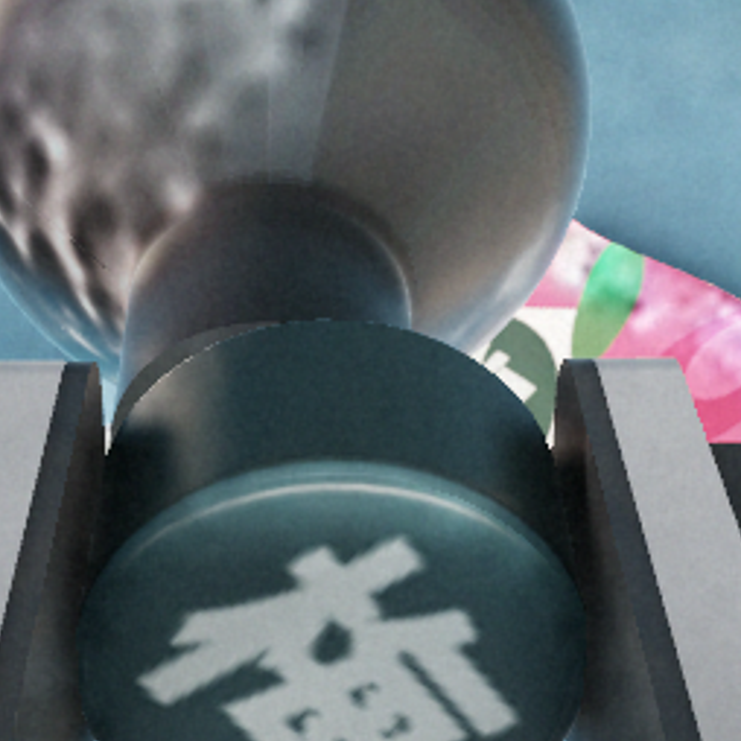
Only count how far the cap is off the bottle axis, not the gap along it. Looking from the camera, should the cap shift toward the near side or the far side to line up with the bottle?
Far side
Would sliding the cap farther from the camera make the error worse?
No
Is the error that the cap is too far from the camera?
No
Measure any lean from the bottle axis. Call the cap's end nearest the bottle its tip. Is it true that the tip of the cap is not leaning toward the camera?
Yes
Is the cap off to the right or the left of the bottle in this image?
The right
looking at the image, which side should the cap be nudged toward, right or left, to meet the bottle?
left
